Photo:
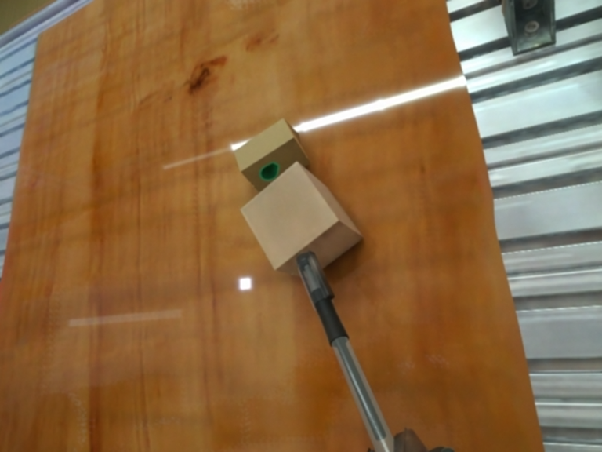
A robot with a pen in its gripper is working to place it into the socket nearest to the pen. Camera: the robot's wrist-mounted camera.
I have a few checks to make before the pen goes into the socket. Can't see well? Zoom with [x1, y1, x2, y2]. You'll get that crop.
[170, 120, 410, 360]
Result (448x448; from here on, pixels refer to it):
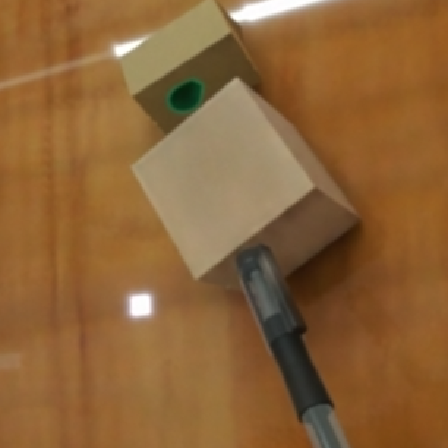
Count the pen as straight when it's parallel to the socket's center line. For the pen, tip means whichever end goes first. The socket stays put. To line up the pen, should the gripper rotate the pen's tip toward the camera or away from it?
Rotate the tip 2° toward the camera.
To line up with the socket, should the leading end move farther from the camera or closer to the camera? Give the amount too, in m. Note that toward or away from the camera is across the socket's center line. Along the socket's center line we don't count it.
0.000 m
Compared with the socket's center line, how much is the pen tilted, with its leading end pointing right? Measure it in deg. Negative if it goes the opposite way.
-1
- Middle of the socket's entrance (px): (186, 96)
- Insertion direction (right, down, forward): [-0.29, -0.67, 0.69]
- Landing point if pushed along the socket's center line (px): (187, 96)
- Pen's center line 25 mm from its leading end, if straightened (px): (272, 309)
